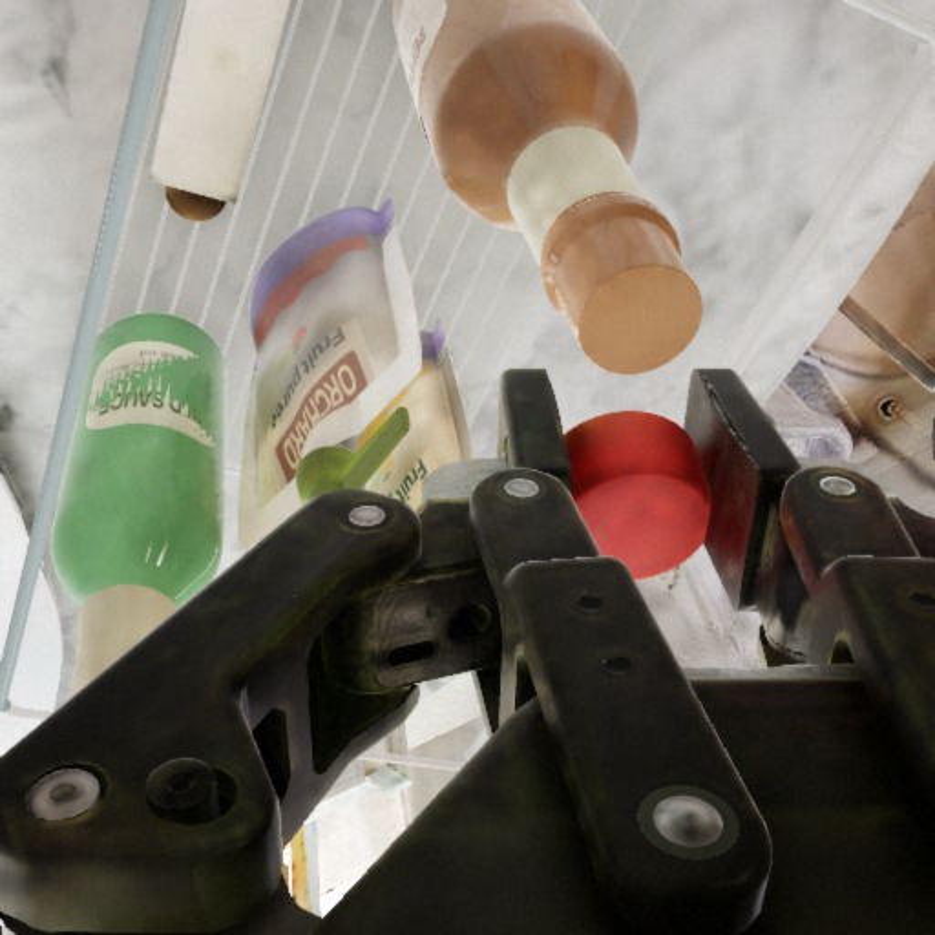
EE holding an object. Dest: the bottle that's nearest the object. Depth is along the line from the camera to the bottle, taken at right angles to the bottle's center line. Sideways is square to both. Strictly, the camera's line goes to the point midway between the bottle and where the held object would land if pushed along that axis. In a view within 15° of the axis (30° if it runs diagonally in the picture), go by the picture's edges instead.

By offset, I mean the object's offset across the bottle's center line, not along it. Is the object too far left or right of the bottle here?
left
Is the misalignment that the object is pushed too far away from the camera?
Yes
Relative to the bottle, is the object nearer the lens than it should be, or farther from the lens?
Farther
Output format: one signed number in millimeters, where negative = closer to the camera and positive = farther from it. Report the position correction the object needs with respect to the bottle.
-1.9
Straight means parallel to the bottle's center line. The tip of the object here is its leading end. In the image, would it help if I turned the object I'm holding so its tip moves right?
No
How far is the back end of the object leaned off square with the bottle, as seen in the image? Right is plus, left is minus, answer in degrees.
-8°
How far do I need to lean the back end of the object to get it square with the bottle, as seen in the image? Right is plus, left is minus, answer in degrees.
8°
